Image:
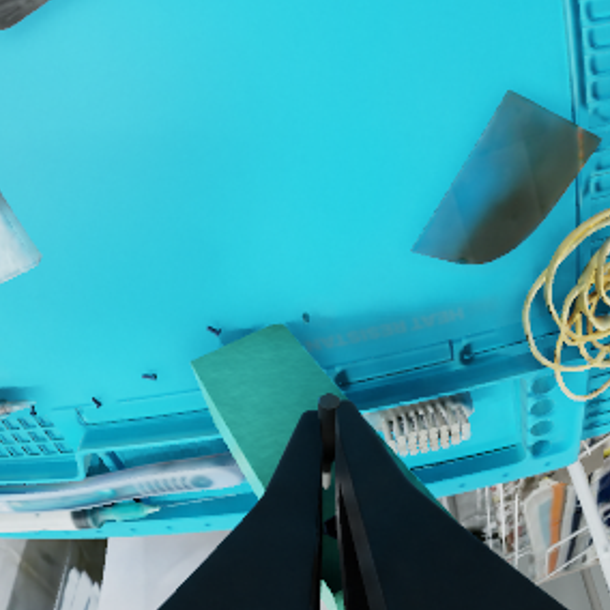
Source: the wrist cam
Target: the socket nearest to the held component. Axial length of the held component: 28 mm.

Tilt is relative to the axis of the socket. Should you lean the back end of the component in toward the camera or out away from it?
away

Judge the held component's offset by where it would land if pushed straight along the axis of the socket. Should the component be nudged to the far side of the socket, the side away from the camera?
No

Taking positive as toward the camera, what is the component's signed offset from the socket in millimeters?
-9.3 mm

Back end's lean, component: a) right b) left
a
